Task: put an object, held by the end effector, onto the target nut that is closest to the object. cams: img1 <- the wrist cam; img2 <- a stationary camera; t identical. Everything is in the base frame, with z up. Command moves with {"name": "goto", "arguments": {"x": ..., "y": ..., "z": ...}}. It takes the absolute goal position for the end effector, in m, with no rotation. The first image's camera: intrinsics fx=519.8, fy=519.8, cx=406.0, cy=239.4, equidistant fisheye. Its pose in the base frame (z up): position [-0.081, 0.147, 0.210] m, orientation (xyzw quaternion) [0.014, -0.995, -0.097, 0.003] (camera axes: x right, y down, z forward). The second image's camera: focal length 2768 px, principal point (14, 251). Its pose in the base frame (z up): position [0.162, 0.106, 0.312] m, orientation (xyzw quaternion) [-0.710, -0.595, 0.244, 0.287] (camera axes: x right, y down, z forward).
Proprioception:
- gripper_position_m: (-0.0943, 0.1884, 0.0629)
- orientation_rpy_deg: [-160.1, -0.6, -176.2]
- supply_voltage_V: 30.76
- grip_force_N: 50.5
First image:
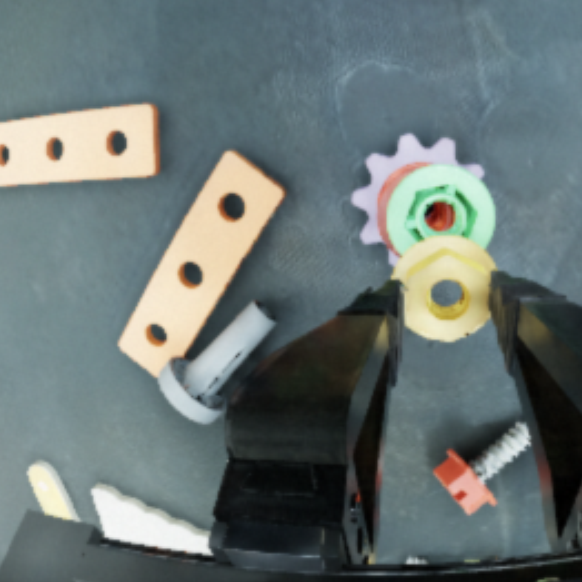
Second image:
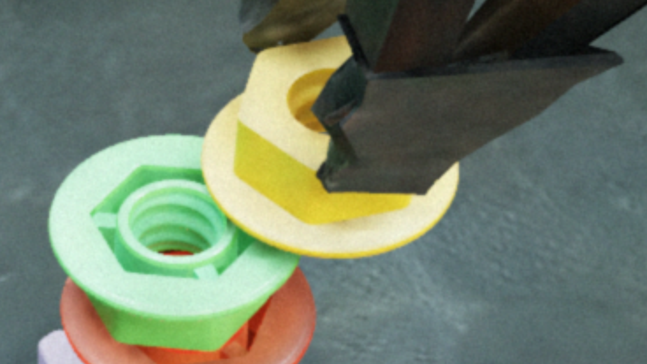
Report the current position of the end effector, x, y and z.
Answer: (-0.0943, 0.1884, 0.0629)
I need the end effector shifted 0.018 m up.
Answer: {"name": "goto", "arguments": {"x": -0.0943, "y": 0.1884, "z": 0.0809}}
